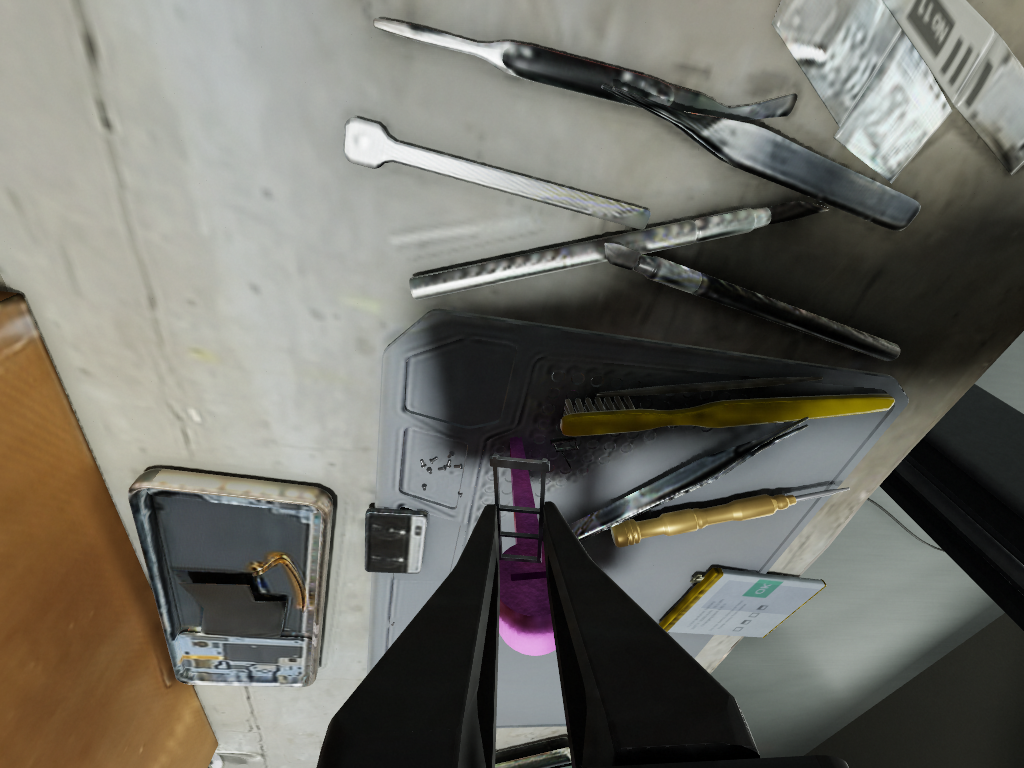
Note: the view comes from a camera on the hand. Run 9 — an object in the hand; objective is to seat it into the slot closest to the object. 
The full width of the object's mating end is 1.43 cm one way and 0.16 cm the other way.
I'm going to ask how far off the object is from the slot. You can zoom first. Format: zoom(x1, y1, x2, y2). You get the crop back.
zoom(440, 420, 660, 640)
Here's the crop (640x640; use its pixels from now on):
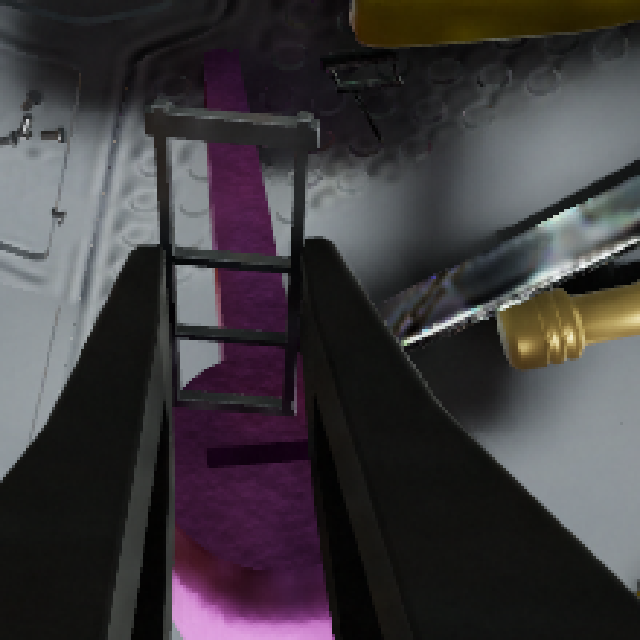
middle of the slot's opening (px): [274, 452]
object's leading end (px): [231, 410]
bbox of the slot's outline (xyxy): [205, 436, 344, 468]
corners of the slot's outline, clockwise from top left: [205, 448], [341, 436], [344, 456], [206, 468]
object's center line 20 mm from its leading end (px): [230, 279]
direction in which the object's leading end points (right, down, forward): [0.01, 0.87, 0.50]
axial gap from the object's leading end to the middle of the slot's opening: 2.6 mm
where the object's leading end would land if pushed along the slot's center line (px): [231, 424]
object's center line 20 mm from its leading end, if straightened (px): [228, 293]
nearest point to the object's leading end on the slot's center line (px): [274, 438]
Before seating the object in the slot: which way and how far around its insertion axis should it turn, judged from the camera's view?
counterclockwise 14°
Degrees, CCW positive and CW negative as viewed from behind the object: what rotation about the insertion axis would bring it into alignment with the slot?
14°
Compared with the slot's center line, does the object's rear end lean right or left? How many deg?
0°
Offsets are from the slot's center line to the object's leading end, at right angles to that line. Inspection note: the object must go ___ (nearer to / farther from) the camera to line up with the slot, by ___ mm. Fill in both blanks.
Nearer to, 3.4 mm
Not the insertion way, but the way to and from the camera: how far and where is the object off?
3.4 mm too far from the camera
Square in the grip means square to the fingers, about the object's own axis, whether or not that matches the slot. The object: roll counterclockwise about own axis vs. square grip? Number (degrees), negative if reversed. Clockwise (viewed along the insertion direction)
-11
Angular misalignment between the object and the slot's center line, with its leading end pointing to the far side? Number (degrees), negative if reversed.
-5
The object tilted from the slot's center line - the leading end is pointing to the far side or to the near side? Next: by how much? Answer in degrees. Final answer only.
5° to the near side
